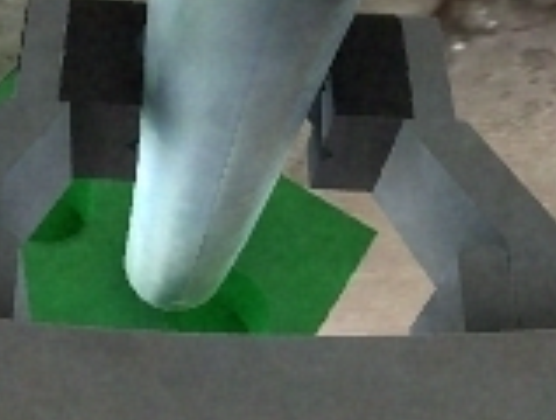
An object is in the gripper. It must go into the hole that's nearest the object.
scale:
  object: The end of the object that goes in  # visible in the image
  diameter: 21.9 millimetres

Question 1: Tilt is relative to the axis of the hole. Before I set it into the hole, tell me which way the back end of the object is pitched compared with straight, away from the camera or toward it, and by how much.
Toward the camera by 11°

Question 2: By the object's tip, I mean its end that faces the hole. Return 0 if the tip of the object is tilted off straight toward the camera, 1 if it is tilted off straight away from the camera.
1

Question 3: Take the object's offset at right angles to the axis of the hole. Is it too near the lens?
No

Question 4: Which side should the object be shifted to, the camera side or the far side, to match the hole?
The camera side, 5 mm.

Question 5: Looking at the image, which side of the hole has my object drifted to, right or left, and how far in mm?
Left, 13 mm

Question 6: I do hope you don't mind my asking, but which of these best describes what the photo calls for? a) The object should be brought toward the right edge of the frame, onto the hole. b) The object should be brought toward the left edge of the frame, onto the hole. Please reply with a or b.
a

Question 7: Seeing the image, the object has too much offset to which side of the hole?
The left
